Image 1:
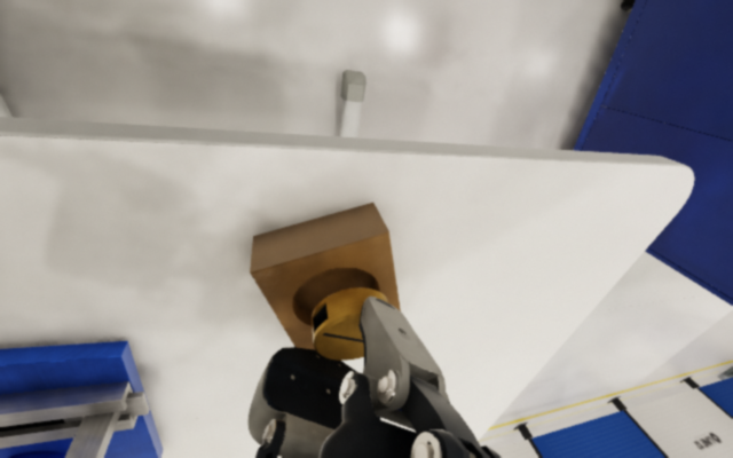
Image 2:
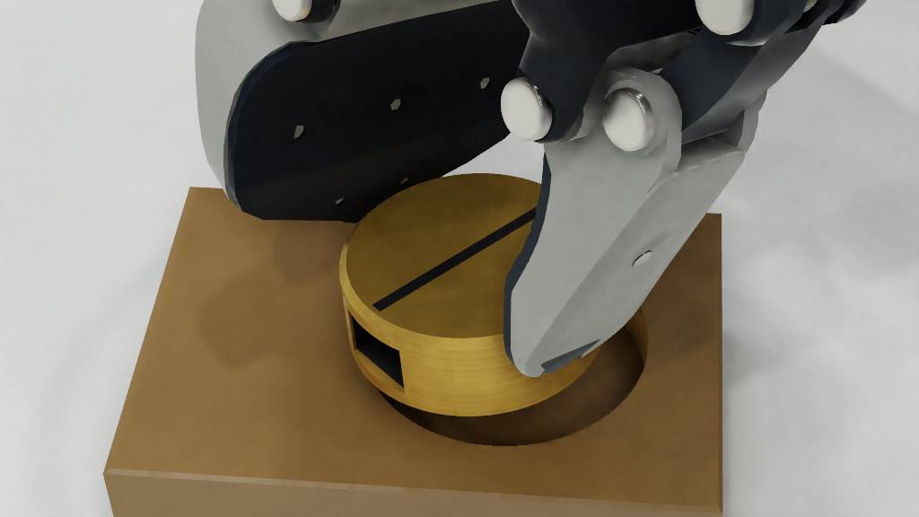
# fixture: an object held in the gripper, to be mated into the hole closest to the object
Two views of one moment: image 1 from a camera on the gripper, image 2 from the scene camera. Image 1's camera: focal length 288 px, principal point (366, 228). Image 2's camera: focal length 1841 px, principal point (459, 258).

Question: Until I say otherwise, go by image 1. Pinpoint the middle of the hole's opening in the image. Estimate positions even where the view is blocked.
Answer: (337, 300)
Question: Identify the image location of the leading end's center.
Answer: (350, 311)
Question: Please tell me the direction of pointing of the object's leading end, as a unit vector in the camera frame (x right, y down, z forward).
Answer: [-0.21, -0.63, 0.75]
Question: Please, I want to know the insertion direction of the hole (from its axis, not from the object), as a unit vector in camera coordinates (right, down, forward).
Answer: [-0.25, -0.58, 0.78]
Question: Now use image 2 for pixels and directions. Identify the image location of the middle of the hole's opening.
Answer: (504, 335)
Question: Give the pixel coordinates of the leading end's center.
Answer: (477, 328)
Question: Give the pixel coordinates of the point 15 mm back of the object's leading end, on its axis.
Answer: (470, 256)
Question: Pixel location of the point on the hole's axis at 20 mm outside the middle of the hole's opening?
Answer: (504, 245)
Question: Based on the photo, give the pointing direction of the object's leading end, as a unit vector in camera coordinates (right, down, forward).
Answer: [0.07, 0.75, 0.66]
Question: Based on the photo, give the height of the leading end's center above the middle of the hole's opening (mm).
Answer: 6.4 mm
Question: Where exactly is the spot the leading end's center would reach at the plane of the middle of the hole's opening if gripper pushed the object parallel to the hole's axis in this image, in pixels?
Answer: (478, 356)
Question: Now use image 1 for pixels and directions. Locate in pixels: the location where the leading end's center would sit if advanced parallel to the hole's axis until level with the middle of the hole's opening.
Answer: (348, 301)
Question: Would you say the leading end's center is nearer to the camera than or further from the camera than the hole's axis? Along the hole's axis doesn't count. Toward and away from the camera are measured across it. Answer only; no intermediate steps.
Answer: further
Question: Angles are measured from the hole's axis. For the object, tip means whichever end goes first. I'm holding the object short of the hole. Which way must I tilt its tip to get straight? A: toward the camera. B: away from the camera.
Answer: B
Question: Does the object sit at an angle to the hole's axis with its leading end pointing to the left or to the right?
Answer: right
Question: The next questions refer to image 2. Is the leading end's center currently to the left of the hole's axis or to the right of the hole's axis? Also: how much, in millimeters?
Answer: left, 4.3 mm
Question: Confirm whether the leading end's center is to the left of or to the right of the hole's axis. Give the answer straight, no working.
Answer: left
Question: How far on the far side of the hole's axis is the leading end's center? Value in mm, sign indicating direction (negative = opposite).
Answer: -4.5
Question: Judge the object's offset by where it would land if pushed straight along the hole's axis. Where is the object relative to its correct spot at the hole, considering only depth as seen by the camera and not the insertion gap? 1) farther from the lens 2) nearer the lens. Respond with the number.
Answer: 2
